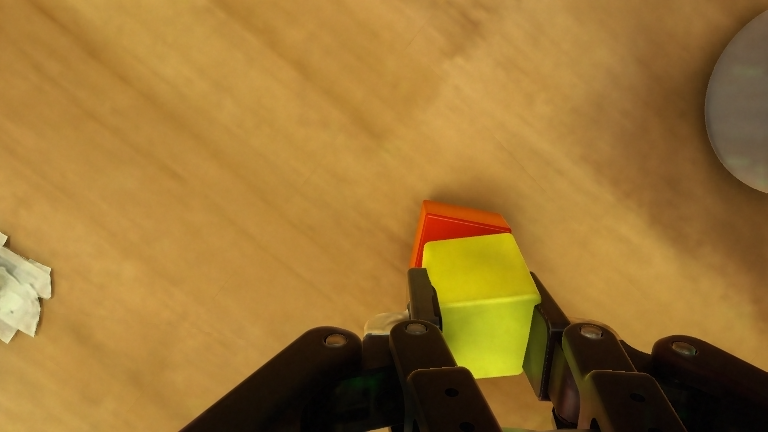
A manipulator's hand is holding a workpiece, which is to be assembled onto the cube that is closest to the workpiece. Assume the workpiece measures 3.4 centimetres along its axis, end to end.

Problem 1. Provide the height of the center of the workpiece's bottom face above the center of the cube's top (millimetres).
22.2 mm
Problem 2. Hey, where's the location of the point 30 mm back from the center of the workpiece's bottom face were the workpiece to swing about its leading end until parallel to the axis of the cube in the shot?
(475, 306)
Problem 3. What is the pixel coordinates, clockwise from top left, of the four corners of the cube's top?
(425, 213), (513, 229), (493, 310), (408, 295)
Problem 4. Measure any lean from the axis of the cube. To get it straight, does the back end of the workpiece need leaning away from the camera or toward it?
Toward the camera
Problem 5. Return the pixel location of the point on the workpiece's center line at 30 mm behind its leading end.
(478, 332)
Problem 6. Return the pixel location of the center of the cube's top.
(460, 262)
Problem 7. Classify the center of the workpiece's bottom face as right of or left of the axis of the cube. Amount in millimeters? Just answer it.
0.0 mm
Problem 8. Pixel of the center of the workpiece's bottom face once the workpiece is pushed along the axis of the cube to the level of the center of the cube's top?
(457, 254)
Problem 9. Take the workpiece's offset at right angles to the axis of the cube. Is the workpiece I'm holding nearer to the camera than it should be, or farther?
It's nearer than it should be.
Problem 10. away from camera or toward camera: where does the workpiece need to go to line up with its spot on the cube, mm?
away from camera, 3.5 mm
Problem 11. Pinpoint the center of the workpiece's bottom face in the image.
(463, 272)
